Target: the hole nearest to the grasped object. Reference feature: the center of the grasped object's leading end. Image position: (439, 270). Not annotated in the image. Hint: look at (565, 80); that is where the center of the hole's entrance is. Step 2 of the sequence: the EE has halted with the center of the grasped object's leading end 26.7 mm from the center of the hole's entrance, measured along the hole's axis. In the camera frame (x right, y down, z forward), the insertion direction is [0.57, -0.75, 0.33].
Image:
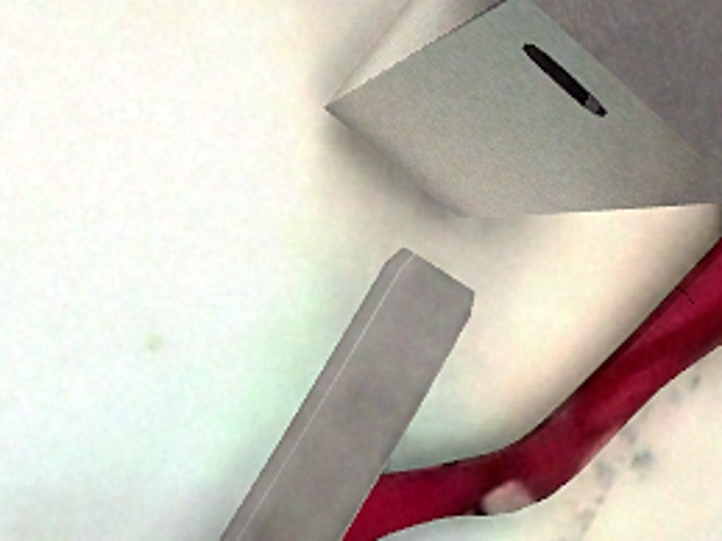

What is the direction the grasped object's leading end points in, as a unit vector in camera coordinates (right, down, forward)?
[0.49, -0.79, 0.36]
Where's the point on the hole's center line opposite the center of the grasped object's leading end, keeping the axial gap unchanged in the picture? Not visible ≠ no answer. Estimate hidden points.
(438, 268)
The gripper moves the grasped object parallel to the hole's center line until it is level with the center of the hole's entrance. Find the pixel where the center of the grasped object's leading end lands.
(565, 84)
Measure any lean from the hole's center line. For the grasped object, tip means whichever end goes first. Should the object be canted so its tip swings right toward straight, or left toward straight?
Right
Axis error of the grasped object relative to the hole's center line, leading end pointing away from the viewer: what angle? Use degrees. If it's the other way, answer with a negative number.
1
